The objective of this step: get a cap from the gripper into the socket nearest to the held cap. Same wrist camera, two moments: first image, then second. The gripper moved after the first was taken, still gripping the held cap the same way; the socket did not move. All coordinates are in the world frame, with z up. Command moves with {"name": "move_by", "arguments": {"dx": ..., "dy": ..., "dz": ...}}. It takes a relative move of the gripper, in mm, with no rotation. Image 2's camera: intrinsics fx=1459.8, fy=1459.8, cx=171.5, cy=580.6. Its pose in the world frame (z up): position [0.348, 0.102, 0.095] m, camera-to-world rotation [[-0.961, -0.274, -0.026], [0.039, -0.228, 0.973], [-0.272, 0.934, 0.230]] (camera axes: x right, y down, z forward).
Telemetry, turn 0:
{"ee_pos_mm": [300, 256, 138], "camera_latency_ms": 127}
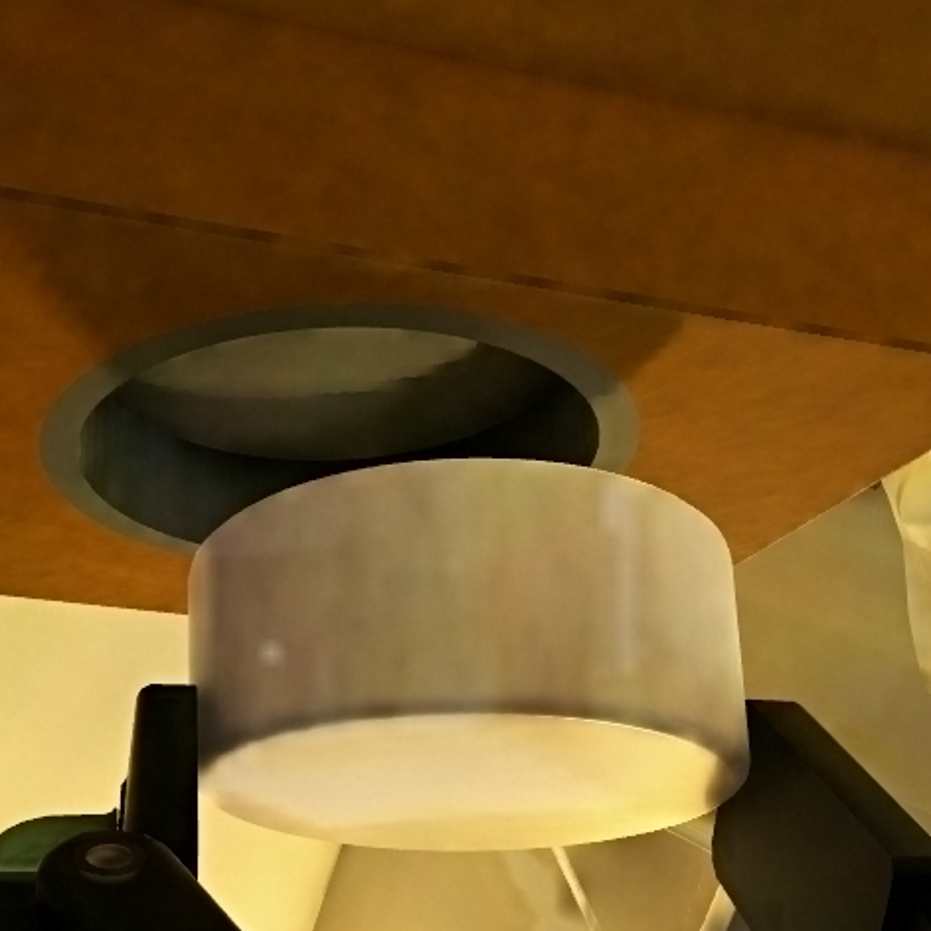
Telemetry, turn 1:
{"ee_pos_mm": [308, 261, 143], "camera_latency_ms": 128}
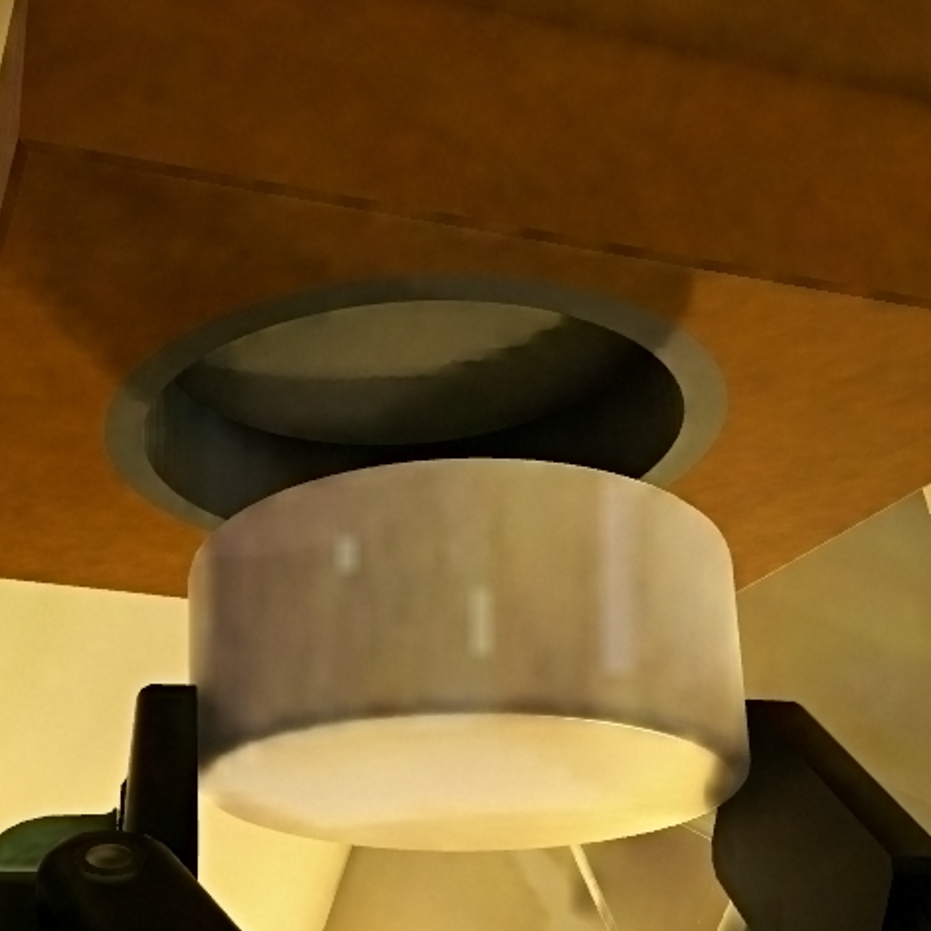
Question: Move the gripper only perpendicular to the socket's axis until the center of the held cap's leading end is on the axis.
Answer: {"name": "move_by", "arguments": {"dx": 4, "dy": 1, "dz": 2}}
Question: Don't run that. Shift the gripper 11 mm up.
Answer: {"name": "move_by", "arguments": {"dx": 0, "dy": 0, "dz": 11}}
